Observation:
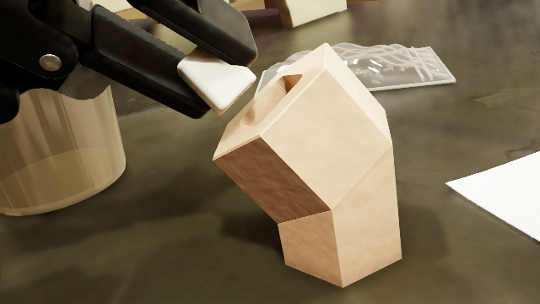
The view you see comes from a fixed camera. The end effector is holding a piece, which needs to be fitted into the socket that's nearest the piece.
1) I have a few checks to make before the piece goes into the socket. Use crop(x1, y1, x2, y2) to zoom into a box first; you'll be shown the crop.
crop(140, 0, 320, 180)
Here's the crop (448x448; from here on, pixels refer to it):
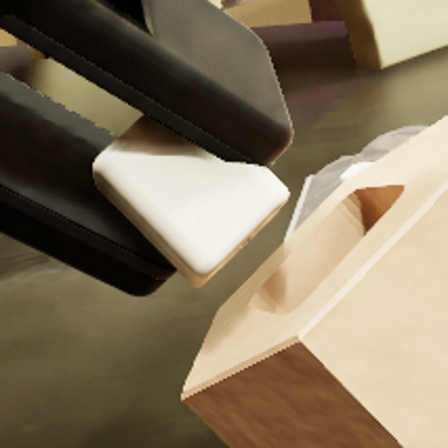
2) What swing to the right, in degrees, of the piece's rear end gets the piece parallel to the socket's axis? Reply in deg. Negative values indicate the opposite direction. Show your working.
Leading end at [243, 244]
10 mm back along its center line: [181, 180]
If it were straight, that would be at [181, 180]
The difference has a component of 1.2 px to the left
At about 8.9 px/mm, that's 1.2 / 8.9 = 0.1 mm
Its rear end leans asin(0.1 / 10) = 1° that way, so its leading end points to the right
Final answer: 1
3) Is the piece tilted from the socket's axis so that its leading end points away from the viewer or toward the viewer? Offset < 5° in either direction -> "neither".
Toward
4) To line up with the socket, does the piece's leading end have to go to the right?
Yes
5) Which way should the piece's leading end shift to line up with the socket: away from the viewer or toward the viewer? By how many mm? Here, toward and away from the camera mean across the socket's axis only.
2.9 mm toward
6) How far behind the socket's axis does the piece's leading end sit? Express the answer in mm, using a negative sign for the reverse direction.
2.9
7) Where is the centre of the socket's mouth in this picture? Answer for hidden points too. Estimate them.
[323, 247]
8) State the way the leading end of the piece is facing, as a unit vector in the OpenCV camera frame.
[0.70, 0.71, 0.10]
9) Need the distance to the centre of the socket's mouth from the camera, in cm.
14.5 cm
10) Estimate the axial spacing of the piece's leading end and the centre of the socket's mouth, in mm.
6.1
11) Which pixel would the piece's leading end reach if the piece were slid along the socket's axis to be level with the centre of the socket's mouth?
[279, 282]
